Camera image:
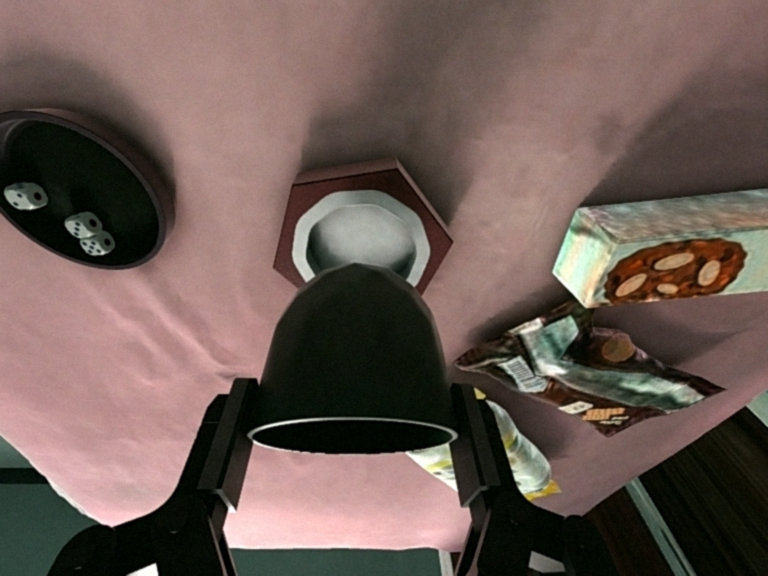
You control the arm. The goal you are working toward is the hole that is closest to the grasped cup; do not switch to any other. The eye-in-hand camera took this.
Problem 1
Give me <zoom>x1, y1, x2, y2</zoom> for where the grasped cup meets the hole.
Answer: <zoom>180, 130, 520, 470</zoom>
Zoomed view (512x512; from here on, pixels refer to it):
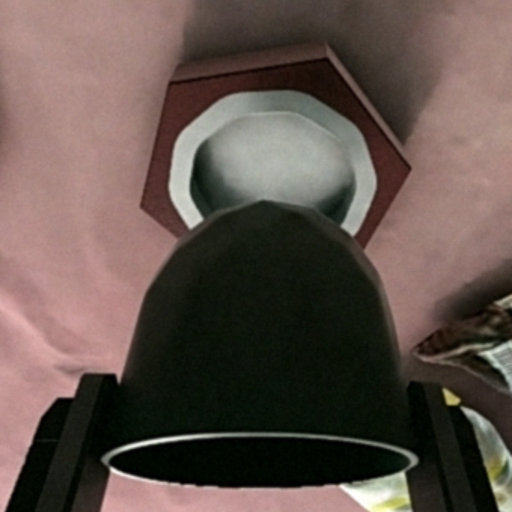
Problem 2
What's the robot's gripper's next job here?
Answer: Swing the grasped cup's tail end 19° nearer to the camera, pivoting on its leading end. Move the grasped cup 1.3 mm nearer to the camera. Then slide it straight in.
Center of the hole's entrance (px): (273, 189)
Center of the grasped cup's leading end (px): (271, 241)
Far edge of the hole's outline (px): (270, 254)
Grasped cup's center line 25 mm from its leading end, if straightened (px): (268, 294)
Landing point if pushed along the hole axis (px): (273, 192)
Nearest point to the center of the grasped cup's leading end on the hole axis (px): (271, 238)
